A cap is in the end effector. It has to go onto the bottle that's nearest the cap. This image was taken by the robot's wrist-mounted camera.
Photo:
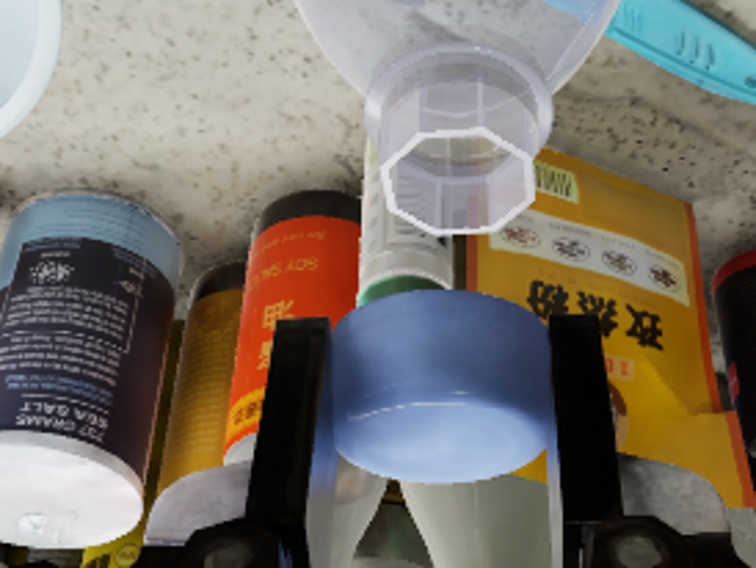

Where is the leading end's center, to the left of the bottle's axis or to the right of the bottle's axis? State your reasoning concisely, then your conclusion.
Leading end at (440, 345), bottle at (458, 184)
Gap along the axis ≈ 35.5 mm
Pushed straight on, it lands at (441, 169)
Its miss has a component of 17.5 px to the left
Scale that way ≈ 6.09 px/mm
Offset = 17.5 / 6.09 = 2.9 mm
Answer: left
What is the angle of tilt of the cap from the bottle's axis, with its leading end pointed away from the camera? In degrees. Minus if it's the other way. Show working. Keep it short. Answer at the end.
If it were straight, the cap would be seen about 54° from end-on
It's seen about 61° from end-on
Its back end leans 61 - 54 = 7° further from the camera, so its leading end points nearer to the camera
Answer: -7
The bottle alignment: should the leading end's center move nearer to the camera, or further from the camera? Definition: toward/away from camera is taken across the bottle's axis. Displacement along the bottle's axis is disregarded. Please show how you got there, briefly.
Leading end at (440, 345), bottle at (458, 184)
Gap along the axis ≈ 35.5 mm
Pushed straight on, it lands at (441, 169)
Its miss has a component of 15.0 px nearer to the camera
Scale that way ≈ 4.25 px/mm
Offset = 15.0 / 4.25 = 3.5 mm
Answer: further
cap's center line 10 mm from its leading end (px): (440, 409)
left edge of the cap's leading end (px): (328, 346)
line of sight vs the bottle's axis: 46°
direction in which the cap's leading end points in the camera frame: [-0.01, -0.84, 0.55]
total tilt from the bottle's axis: 8°
